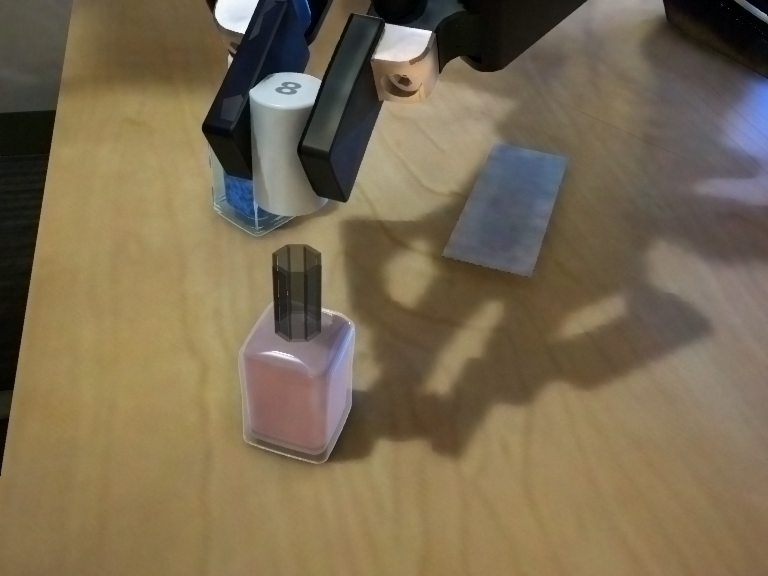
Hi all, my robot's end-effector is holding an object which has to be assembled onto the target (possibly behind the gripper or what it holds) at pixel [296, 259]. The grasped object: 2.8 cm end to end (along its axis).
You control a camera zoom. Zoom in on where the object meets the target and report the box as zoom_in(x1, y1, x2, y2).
zoom_in(140, 60, 460, 380)
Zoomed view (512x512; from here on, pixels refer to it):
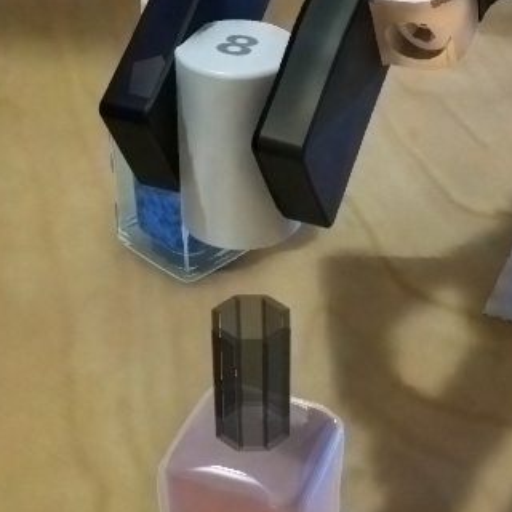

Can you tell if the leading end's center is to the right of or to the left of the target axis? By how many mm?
left, 1 mm

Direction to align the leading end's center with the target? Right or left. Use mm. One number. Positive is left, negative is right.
-1

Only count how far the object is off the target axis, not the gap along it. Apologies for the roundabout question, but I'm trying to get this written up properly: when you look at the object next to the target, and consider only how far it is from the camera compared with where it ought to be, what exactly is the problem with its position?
It's too close to the camera

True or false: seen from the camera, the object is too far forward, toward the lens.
True

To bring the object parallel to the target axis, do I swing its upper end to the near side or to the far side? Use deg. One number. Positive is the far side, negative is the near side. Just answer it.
-1.1

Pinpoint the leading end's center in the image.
[242, 217]

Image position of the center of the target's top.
[250, 318]

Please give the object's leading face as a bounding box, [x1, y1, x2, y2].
[181, 185, 302, 250]

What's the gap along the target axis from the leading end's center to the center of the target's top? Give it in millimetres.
21 mm

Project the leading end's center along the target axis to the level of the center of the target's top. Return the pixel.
[243, 329]

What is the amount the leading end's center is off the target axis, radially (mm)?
3 mm
